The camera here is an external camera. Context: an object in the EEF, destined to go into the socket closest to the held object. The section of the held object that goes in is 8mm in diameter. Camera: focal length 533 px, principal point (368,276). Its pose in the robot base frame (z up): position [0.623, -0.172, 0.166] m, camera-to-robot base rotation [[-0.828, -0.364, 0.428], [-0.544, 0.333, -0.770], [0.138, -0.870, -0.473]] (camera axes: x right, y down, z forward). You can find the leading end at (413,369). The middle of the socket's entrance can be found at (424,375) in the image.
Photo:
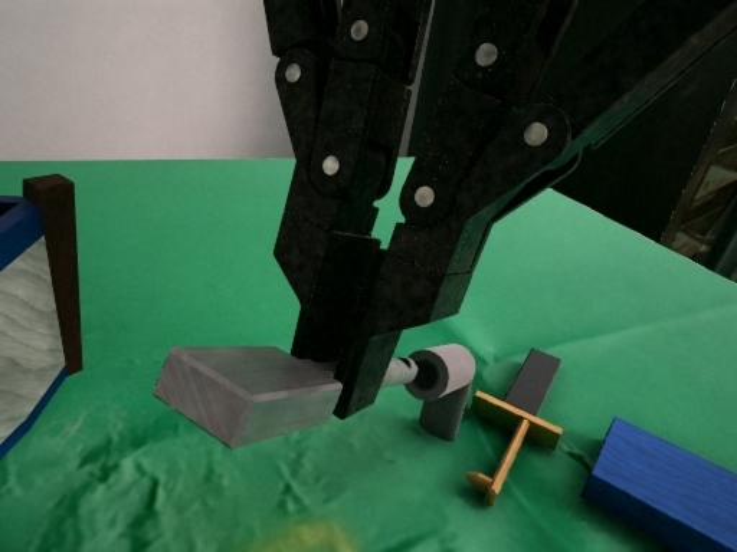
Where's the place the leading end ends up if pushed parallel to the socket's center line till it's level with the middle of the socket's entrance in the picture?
(429,364)
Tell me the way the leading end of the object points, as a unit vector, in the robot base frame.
[0.00, -0.88, -0.47]
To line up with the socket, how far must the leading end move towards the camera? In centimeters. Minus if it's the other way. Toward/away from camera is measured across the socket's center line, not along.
-0.28
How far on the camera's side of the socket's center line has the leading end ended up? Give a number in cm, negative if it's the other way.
0.28
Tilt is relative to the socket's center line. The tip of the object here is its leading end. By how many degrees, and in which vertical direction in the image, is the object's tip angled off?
2.7° down
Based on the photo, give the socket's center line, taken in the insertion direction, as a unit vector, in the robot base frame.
[0.00, -0.91, -0.41]
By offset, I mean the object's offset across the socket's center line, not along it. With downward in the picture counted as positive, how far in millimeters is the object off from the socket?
-3.0 mm
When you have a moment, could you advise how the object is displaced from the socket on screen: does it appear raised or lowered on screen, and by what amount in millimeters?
Raised, 3.0 mm
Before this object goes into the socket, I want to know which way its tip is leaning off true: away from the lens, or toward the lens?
Away from the lens
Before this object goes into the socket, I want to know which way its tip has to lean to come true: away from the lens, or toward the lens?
Toward the lens
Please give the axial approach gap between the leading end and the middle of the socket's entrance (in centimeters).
1.52
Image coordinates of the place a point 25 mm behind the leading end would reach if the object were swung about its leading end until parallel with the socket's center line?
(381,377)
